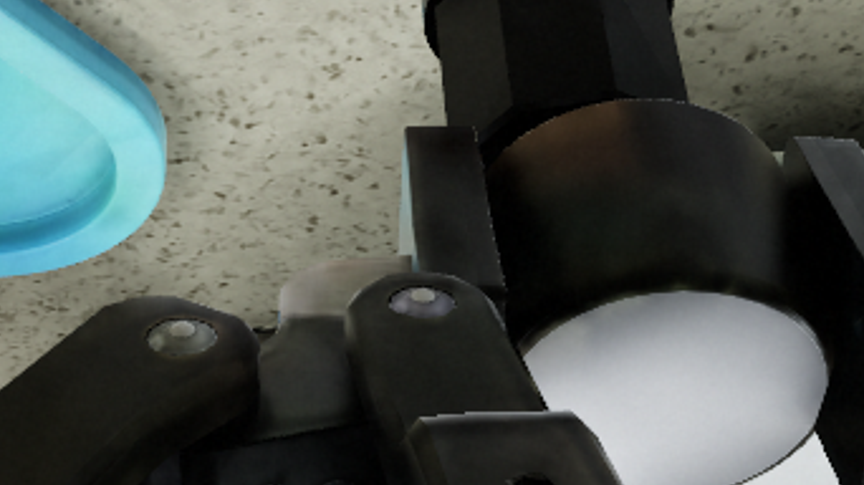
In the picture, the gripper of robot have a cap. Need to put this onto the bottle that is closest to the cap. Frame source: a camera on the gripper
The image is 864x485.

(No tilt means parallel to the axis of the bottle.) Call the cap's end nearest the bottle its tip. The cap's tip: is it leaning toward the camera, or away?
away
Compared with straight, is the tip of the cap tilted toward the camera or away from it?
The tip is tilted 13° away from the camera.
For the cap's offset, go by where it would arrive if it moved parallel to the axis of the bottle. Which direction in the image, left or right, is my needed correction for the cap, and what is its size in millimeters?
Left, 4.6 mm
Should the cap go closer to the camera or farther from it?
Farther
